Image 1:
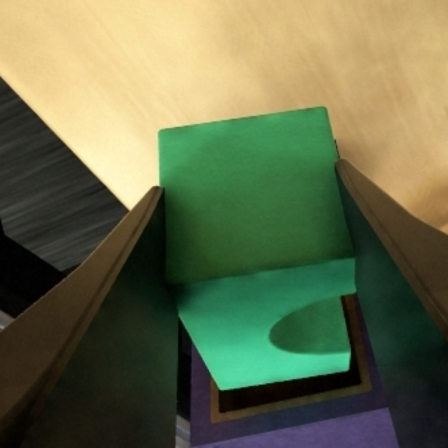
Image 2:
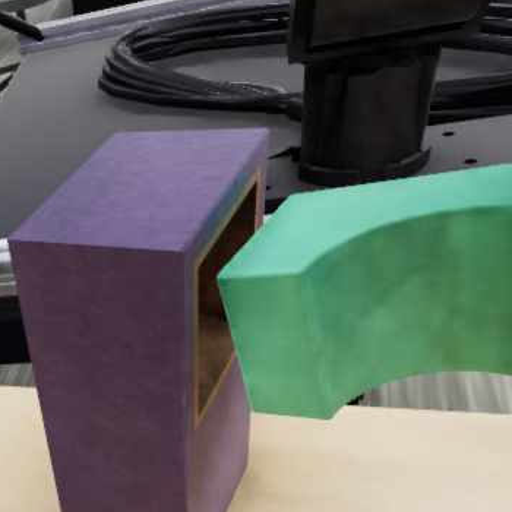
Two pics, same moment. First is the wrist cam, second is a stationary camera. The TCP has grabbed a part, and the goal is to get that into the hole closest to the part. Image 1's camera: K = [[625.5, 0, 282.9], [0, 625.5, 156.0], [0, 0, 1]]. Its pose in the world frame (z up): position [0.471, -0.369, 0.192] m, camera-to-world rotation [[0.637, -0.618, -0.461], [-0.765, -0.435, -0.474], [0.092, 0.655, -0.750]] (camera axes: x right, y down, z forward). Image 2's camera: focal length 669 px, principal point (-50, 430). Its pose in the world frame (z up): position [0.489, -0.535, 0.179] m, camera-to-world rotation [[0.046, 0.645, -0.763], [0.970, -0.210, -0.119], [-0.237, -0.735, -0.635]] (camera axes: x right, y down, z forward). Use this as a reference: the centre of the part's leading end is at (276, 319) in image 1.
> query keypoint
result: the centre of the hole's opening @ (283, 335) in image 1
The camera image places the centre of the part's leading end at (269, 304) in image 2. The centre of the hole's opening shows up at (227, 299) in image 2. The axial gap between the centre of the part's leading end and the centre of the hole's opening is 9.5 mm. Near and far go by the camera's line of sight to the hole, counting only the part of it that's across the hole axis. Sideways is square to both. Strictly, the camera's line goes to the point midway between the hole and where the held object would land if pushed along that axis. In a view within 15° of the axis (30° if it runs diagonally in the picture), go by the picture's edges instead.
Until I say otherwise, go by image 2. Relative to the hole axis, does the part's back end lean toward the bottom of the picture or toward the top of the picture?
up
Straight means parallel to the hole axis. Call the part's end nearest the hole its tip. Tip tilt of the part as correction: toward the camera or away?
As correction, the tip should be tilted 15° toward the camera.
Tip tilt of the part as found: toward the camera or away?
As found, the tip is tilted 15° away from the camera.
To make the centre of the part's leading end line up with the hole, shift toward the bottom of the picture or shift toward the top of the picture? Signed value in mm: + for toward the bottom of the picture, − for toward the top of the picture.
0
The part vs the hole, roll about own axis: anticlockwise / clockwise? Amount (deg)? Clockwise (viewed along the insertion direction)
anticlockwise, 1 degree
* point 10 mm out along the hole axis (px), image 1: (275, 317)
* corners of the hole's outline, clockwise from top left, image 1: (217, 295), (339, 268), (361, 384), (218, 413)
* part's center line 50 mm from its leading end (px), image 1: (262, 243)
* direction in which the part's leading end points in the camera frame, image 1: [0.06, 0.56, 0.82]
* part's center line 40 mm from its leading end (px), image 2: (484, 299)
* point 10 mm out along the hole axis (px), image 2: (272, 304)
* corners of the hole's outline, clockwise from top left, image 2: (257, 179), (249, 323), (198, 418), (198, 268)
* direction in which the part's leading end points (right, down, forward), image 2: [-0.63, -0.12, 0.77]
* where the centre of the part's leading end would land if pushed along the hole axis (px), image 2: (227, 299)
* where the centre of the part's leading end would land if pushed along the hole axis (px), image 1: (284, 336)
